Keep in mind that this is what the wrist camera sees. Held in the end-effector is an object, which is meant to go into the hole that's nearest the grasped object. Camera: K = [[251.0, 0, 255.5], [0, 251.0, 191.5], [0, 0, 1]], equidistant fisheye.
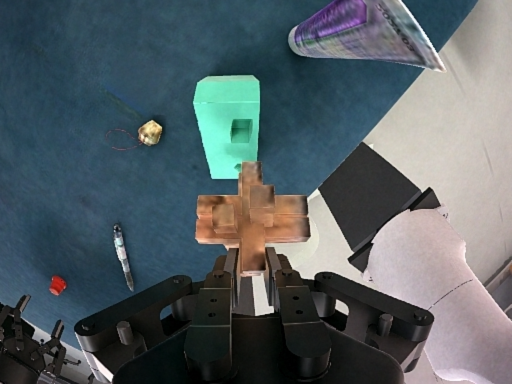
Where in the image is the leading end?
(249, 171)
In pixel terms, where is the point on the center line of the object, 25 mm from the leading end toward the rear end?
(250, 202)
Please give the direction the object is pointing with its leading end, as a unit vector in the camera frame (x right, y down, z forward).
[-0.02, -0.90, 0.44]
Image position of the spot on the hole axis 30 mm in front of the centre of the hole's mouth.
(240, 165)
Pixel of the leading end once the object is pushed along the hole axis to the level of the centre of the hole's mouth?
(249, 139)
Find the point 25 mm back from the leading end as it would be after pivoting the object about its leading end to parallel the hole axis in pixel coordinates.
(249, 203)
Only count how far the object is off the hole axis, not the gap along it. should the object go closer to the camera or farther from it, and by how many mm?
closer to the camera, 10 mm
